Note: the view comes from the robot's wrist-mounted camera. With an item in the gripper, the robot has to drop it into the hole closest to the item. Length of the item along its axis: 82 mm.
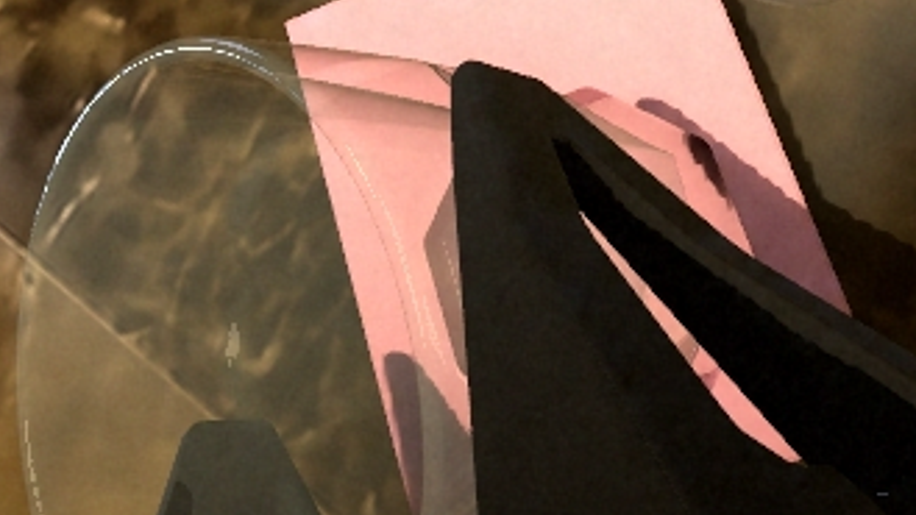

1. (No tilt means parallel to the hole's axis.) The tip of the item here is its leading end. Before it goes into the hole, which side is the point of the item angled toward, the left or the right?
It's angled toward the right.

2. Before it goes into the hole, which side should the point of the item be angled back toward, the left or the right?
It should be angled back toward the left.

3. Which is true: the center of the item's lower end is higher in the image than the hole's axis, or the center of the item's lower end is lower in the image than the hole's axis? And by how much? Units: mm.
2.1 mm higher

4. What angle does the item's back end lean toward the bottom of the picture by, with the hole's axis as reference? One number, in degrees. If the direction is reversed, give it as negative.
+3

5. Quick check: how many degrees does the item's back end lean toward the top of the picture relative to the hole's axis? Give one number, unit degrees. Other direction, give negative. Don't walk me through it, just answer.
-3

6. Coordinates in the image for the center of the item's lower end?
[567, 264]

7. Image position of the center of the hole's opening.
[581, 258]

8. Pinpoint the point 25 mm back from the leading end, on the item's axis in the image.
[485, 289]

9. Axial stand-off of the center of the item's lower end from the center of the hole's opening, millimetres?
Unclear from nearly end-on: roughly 23 to 44 mm. A side view would help.

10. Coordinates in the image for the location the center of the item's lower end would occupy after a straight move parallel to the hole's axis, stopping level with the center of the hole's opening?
[597, 249]

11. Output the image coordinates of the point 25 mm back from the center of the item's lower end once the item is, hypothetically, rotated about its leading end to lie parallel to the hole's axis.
[531, 283]

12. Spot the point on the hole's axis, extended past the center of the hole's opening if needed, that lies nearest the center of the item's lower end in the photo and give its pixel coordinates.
[550, 275]

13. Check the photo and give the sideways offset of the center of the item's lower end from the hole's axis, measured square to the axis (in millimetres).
4.0
